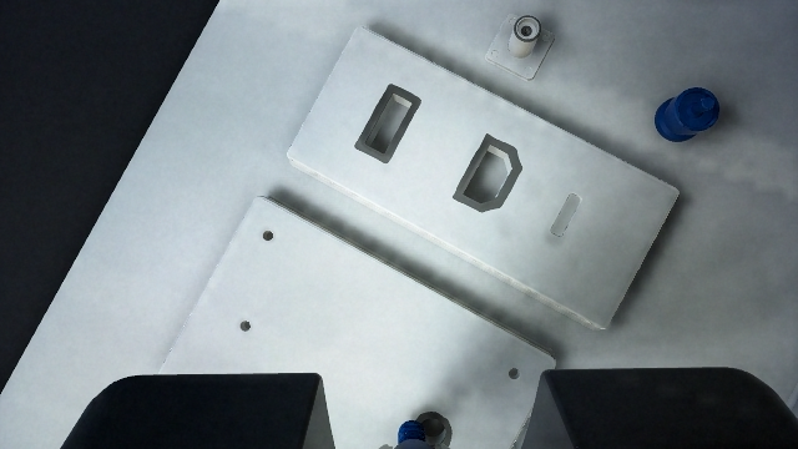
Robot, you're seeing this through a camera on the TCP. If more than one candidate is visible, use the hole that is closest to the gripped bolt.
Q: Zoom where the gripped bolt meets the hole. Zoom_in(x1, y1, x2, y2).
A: zoom_in(320, 319, 450, 449)
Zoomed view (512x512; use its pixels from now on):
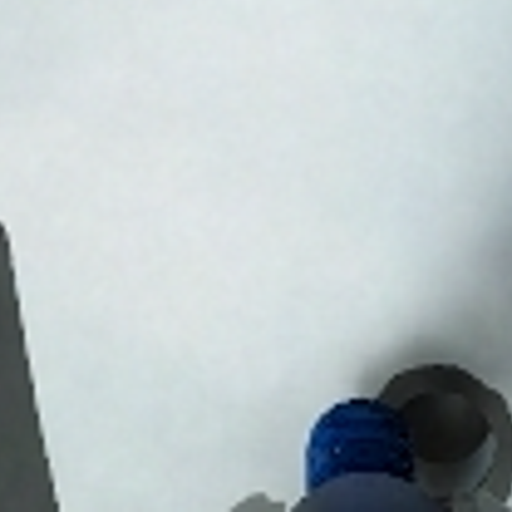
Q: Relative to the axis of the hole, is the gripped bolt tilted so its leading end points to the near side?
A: Yes
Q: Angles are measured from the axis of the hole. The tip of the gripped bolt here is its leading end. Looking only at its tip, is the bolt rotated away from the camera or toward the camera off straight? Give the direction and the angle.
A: Toward the camera, 4°
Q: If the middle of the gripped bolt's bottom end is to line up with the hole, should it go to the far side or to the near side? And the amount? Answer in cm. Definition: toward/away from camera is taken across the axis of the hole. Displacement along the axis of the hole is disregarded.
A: Far side, 0.1 cm
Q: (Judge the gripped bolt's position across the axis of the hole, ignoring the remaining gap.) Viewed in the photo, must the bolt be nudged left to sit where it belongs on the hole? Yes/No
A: No
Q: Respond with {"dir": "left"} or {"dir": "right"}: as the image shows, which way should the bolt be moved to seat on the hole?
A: {"dir": "right"}
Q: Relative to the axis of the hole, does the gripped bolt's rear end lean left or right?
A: Right
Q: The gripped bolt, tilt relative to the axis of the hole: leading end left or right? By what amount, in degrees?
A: Left, 4°
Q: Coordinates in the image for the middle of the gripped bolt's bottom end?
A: [360, 447]
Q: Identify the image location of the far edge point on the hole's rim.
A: [434, 503]
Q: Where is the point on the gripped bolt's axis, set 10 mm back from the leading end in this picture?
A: [363, 501]
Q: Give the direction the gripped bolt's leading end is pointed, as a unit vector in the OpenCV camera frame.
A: [0.00, -0.03, 1.00]
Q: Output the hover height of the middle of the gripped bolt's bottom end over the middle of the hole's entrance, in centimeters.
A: 0.4 cm
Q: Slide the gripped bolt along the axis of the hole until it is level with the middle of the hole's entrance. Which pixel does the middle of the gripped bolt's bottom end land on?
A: [362, 431]
